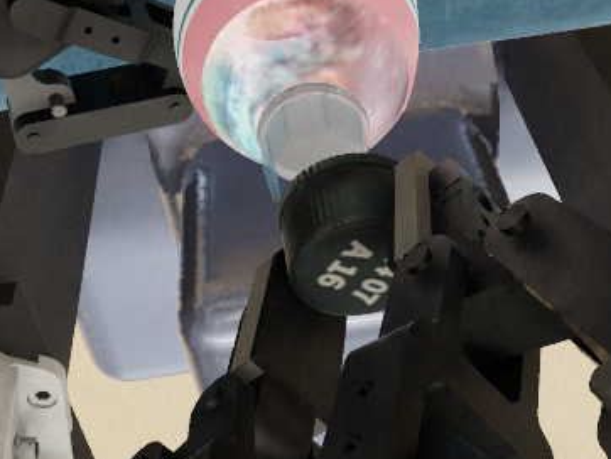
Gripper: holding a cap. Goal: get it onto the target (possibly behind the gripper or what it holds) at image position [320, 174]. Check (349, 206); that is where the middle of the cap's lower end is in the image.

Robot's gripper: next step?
Swing the cap's back end 6.3 degrees closer to the camera, pivoting on its leading end. Move the cap 5.2 mm left. Then slide it straight on.
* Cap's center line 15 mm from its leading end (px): (361, 258)
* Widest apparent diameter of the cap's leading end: 145 px
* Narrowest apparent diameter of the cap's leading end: 102 px
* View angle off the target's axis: 37.0 degrees
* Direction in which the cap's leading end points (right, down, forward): [-0.15, -0.72, 0.68]
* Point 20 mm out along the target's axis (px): (328, 231)
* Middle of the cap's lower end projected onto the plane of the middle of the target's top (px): (342, 168)
